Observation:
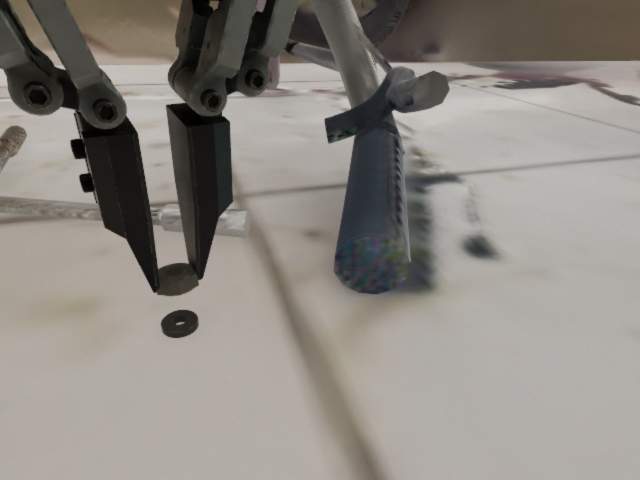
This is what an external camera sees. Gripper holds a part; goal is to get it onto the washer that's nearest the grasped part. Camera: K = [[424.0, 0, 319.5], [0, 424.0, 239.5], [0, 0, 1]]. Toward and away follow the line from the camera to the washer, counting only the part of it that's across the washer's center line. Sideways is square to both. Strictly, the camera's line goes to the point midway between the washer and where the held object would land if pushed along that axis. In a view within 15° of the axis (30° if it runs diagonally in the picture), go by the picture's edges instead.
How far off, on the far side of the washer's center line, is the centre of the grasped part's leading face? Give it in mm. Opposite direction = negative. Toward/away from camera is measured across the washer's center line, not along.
2.9
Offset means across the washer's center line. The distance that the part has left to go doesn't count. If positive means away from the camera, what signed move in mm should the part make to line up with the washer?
-2.9 mm
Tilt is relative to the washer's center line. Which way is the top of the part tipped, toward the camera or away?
away
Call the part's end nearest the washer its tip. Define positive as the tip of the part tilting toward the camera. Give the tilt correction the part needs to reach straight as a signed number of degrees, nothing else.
-7
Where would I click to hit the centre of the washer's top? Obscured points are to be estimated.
[179, 320]
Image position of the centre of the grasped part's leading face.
[177, 287]
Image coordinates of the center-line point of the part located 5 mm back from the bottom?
[174, 274]
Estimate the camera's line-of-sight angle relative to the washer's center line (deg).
52 deg
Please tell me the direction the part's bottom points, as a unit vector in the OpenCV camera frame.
[0.04, 0.92, 0.38]
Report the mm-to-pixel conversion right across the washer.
2.9
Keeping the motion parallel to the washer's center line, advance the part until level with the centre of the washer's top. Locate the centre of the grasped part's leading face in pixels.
[181, 314]
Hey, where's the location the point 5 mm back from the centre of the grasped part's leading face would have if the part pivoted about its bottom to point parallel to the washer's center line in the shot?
[175, 275]
